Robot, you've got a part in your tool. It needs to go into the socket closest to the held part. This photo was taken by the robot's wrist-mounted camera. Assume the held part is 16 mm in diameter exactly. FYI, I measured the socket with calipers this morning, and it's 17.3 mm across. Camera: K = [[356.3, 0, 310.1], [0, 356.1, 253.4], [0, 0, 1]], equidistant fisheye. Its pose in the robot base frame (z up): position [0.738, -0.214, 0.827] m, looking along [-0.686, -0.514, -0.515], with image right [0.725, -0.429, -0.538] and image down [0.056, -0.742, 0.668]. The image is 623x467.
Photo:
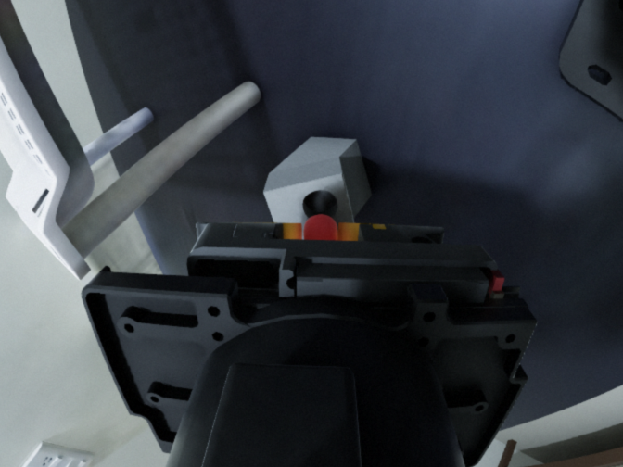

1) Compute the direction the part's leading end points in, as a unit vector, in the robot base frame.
[-0.57, -0.01, -0.82]
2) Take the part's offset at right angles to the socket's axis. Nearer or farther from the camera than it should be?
farther
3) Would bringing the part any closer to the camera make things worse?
No
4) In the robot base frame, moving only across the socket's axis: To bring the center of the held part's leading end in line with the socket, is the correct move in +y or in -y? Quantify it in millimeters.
+y, 5.9 mm
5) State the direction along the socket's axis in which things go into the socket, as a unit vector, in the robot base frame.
[-0.58, 0.00, -0.81]
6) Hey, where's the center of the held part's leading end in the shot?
(320, 228)
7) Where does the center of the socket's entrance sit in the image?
(320, 206)
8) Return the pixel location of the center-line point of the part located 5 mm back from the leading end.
(320, 233)
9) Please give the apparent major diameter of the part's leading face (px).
34 px
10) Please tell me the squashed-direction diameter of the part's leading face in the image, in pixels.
29 px
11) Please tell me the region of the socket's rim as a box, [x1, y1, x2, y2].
[302, 190, 337, 221]
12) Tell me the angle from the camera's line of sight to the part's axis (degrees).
31 degrees
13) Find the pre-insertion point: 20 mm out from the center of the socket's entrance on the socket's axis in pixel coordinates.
(320, 226)
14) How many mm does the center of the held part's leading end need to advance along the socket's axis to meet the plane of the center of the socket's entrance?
10.9 mm
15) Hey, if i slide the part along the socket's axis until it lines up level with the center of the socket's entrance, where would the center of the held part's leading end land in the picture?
(320, 217)
